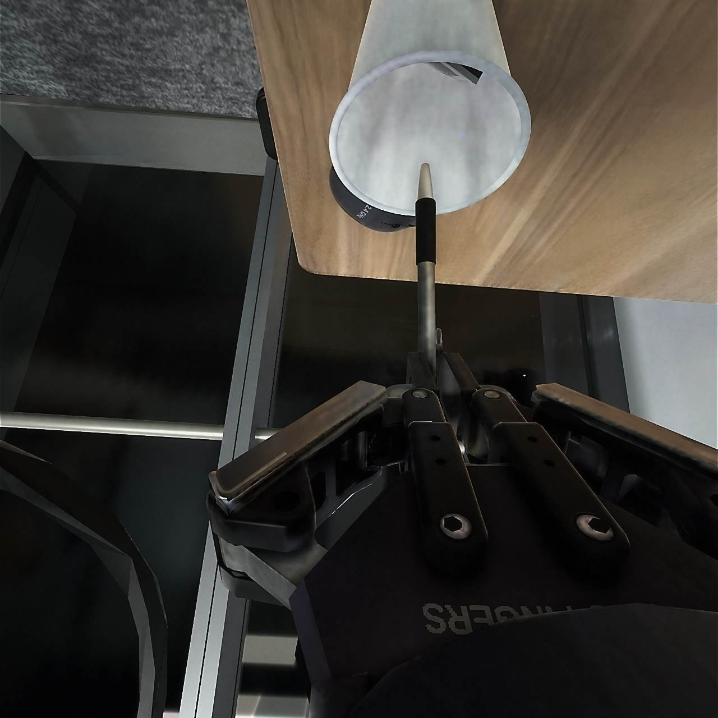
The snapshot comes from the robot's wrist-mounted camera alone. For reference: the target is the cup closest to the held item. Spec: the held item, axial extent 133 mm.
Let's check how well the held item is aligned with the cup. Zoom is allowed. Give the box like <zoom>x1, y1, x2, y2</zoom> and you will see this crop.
<zoom>230, 0, 610, 380</zoom>
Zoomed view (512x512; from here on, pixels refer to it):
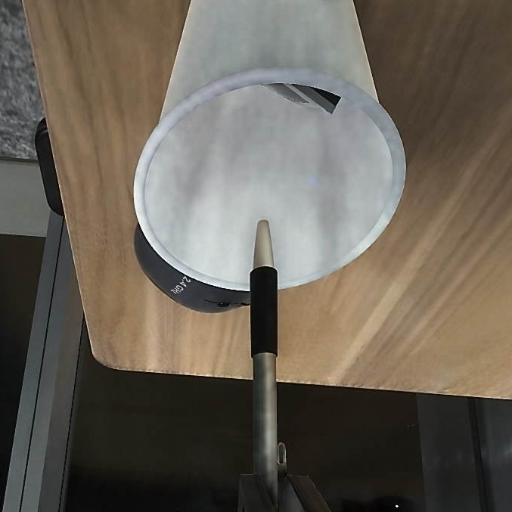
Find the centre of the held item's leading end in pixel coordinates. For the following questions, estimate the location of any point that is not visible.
[263, 223]
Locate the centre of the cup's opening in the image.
[263, 208]
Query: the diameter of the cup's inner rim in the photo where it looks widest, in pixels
252
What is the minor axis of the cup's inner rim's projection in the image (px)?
199
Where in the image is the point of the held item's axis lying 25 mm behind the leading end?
[263, 290]
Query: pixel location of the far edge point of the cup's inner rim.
[262, 287]
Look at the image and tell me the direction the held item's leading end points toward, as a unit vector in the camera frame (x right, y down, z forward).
[0.01, -0.99, 0.12]
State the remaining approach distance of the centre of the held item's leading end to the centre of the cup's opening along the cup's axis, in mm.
1.1 mm
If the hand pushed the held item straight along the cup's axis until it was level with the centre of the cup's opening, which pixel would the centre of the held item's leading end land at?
[263, 220]
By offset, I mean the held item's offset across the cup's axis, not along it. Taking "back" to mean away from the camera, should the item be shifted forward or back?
forward
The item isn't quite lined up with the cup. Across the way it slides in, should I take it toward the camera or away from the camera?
toward
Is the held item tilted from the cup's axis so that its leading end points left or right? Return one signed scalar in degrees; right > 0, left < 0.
-1
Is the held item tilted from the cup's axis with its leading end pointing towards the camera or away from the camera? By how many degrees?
11° towards
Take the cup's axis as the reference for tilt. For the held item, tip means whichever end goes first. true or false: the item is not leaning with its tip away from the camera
true
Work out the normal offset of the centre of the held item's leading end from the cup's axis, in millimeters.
5.5
